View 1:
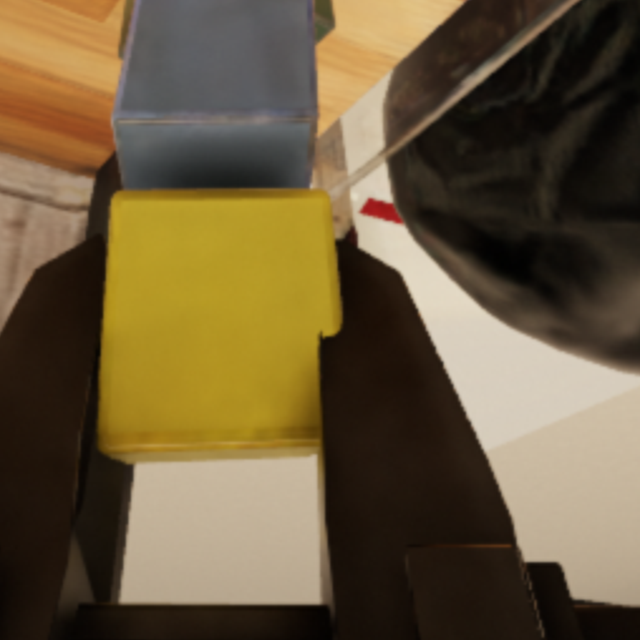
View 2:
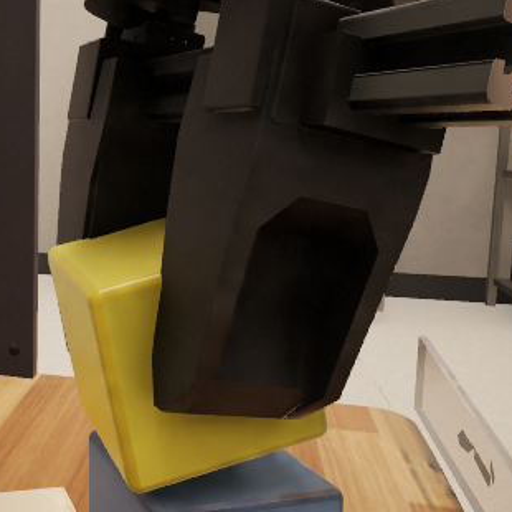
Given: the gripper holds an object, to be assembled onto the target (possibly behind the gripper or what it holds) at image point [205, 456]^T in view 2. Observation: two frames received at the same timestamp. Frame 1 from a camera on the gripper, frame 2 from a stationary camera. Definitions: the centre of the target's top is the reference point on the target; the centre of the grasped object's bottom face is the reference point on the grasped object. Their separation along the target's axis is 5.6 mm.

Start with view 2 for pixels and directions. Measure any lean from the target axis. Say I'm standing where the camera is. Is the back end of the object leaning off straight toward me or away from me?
Toward

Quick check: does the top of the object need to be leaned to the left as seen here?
No.

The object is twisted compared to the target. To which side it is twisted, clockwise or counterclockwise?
Clockwise

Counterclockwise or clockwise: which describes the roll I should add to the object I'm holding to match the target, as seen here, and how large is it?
Counterclockwise, 5°.

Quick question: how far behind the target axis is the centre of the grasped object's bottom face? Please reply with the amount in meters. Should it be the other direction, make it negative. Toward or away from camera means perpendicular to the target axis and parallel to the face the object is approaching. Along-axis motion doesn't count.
-0.001

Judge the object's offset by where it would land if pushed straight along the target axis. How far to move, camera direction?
1 mm away from the camera.

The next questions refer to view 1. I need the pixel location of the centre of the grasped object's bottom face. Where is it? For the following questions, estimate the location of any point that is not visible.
[214, 218]

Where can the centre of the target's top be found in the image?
[216, 177]

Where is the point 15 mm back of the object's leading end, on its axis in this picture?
[217, 331]

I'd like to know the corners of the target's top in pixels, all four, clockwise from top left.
[108, 119], [321, 116], [308, 227], [127, 229]

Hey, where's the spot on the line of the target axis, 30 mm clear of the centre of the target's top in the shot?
[216, 393]

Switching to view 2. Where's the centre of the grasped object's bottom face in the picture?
[194, 422]

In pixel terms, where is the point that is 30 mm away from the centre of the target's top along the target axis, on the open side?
[212, 266]

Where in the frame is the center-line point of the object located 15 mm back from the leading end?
[176, 332]

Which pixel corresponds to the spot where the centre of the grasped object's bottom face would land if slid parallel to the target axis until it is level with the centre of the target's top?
[192, 457]

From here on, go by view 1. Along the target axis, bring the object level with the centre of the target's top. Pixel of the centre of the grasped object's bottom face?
[214, 185]

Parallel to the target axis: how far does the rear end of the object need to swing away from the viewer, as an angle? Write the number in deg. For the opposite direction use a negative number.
-14

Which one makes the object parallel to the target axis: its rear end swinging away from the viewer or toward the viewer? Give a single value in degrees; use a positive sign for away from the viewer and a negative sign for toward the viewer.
-14
